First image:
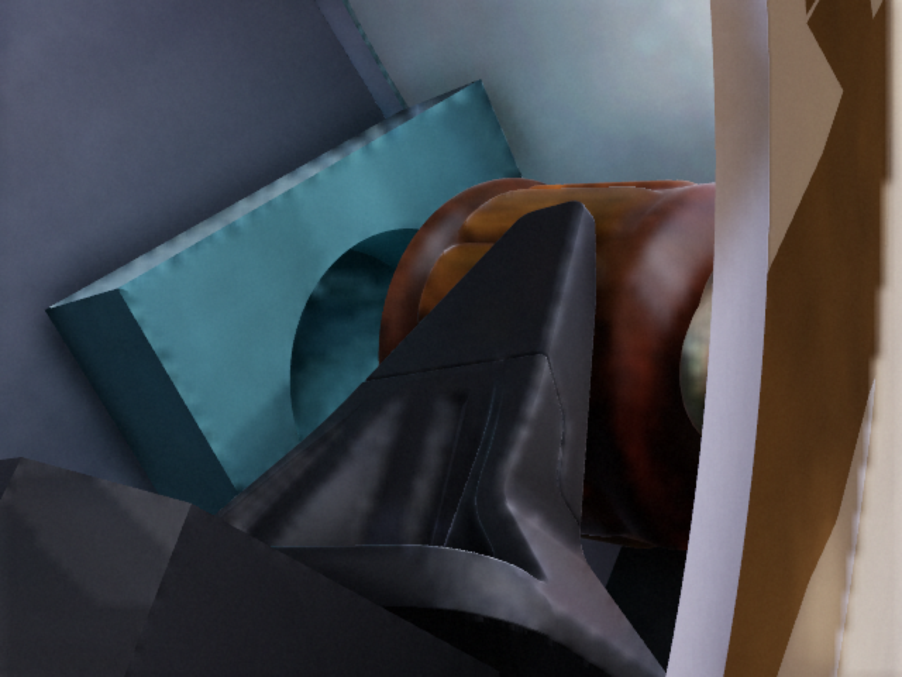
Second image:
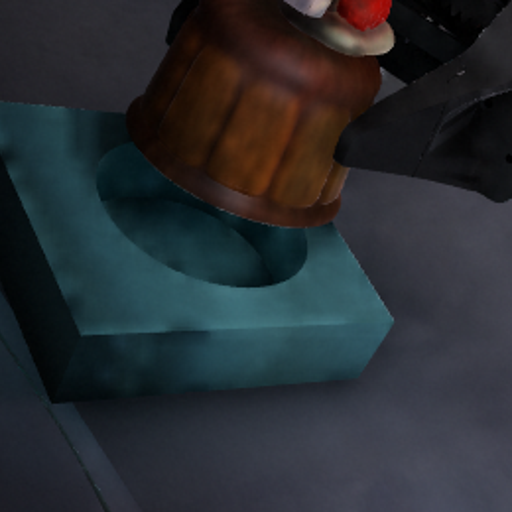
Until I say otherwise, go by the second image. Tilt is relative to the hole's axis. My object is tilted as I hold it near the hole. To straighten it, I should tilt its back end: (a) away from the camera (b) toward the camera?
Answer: b

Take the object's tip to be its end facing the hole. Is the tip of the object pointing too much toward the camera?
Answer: Yes

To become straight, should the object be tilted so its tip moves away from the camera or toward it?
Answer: It should be tilted so its tip moves away from the camera.

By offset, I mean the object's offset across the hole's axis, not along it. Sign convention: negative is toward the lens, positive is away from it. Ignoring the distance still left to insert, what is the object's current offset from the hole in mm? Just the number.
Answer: -4.9

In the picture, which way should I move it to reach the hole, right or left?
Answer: left

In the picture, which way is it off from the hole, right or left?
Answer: right

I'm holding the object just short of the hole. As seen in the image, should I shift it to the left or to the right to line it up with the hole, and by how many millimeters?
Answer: To the left, 1.5 mm
